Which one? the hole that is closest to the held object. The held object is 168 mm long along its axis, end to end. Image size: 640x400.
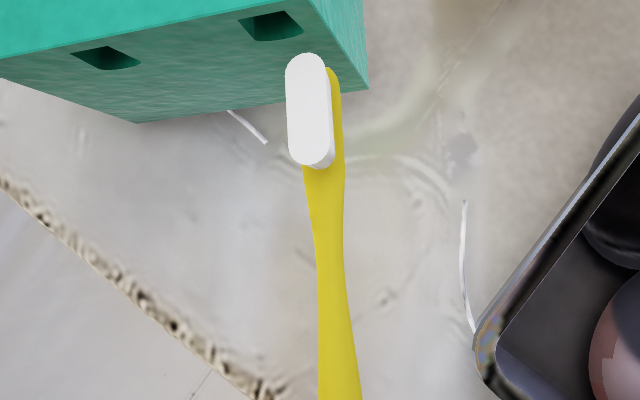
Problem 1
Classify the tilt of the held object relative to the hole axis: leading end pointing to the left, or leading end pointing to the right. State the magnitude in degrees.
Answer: 1° right

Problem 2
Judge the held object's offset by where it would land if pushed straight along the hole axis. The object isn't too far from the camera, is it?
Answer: Yes, it is.

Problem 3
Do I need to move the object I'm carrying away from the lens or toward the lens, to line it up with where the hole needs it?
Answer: I need to move it toward the lens.

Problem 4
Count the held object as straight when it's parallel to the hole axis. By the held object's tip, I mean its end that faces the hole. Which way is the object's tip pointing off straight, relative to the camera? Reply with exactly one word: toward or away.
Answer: away

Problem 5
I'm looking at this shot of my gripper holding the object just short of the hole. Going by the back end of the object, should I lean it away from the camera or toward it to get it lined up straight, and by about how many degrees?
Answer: Away from the camera, 7°

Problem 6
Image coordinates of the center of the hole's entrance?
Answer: (272, 28)

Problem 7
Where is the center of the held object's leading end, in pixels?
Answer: (311, 62)

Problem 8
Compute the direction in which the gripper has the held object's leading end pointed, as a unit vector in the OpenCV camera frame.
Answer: [-0.06, -0.98, 0.21]

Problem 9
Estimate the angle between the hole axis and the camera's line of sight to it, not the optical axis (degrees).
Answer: 66

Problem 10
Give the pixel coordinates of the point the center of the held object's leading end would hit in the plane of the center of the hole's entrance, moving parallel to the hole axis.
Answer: (309, 31)

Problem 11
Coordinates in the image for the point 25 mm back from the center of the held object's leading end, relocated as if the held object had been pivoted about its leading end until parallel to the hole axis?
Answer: (317, 154)

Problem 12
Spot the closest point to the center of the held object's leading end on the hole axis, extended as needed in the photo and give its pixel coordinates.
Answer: (274, 59)
